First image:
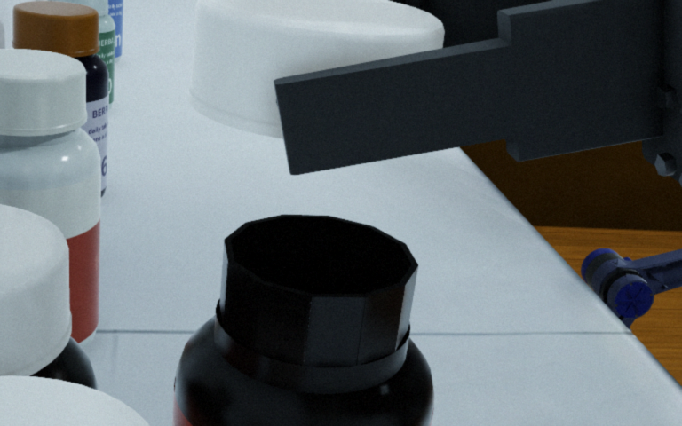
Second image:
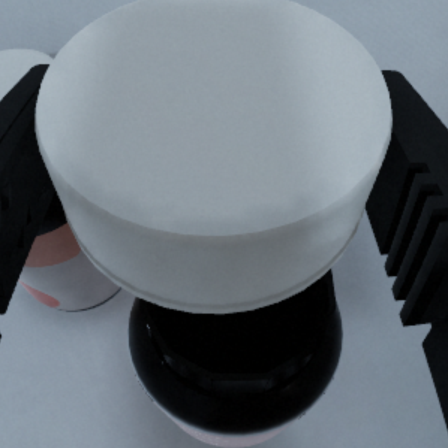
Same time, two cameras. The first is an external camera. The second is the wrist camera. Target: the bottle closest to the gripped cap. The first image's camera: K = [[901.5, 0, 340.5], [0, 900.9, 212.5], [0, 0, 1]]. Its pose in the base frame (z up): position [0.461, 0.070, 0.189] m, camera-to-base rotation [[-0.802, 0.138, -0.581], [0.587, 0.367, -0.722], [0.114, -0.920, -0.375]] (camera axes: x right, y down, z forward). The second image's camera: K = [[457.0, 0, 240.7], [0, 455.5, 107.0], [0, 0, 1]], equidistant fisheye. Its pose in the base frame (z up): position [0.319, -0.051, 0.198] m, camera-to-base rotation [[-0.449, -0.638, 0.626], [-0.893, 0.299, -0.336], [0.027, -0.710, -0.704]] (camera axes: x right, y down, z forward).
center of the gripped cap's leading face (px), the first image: (312, 106)
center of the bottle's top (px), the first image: (321, 252)
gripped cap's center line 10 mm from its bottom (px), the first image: (317, 55)
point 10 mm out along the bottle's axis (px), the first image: (326, 209)
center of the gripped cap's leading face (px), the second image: (213, 168)
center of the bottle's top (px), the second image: (238, 286)
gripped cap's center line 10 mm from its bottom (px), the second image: (213, 125)
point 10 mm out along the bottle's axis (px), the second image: (239, 267)
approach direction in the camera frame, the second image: [-0.03, 0.71, 0.70]
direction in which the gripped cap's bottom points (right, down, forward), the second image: [-0.04, 0.71, 0.70]
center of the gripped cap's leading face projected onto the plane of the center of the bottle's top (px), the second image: (217, 261)
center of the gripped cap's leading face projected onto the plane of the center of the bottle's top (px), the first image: (296, 260)

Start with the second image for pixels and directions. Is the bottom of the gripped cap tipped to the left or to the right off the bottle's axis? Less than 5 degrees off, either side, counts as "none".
none

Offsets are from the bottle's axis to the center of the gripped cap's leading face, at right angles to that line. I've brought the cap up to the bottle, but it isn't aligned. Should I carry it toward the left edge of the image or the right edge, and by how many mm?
The right edge, 4 mm

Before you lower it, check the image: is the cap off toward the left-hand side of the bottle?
Yes

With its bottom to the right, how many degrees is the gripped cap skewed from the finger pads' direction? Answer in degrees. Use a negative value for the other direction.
0

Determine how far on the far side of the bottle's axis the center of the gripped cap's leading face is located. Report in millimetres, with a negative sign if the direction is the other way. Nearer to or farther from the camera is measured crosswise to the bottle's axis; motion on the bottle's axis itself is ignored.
6

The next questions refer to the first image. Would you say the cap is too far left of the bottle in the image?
Yes
